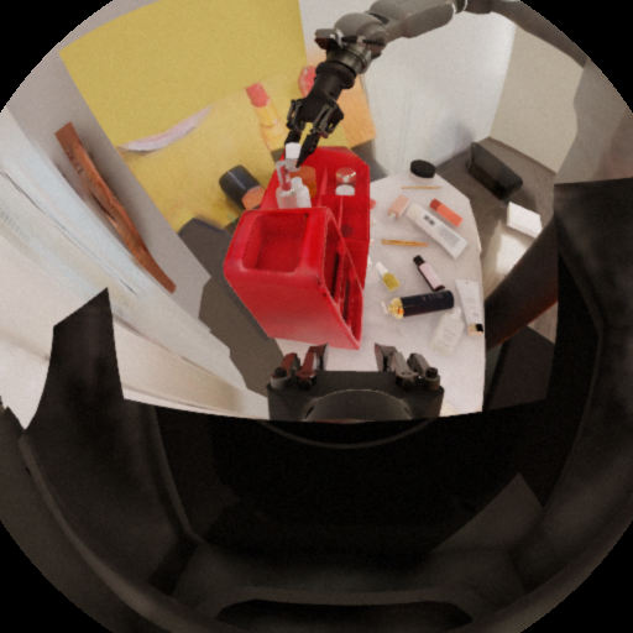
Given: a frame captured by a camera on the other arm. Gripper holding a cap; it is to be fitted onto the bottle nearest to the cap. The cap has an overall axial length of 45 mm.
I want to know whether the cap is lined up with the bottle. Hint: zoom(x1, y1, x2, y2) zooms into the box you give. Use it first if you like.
zoom(240, 110, 370, 240)
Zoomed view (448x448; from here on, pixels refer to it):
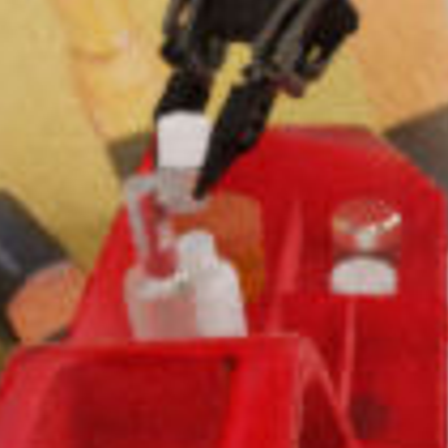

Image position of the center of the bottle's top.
(193,242)

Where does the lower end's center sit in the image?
(181,204)

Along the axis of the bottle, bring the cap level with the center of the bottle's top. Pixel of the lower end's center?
(189,244)

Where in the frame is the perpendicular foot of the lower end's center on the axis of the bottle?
(185,202)

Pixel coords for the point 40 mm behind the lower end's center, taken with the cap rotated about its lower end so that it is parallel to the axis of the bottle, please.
(168,135)

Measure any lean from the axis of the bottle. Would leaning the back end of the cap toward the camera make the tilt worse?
No

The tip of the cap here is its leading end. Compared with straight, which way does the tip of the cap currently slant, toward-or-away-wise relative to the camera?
Toward the camera

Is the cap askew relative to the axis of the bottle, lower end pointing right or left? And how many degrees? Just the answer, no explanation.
Left, 11 degrees

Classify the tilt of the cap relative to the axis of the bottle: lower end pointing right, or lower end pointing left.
Left

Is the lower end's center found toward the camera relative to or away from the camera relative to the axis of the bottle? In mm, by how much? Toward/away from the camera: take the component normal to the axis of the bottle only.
Unclear from this view: somewhere between 8.0 mm toward and 9.0 mm away. I'd look again from closer, or from another side.
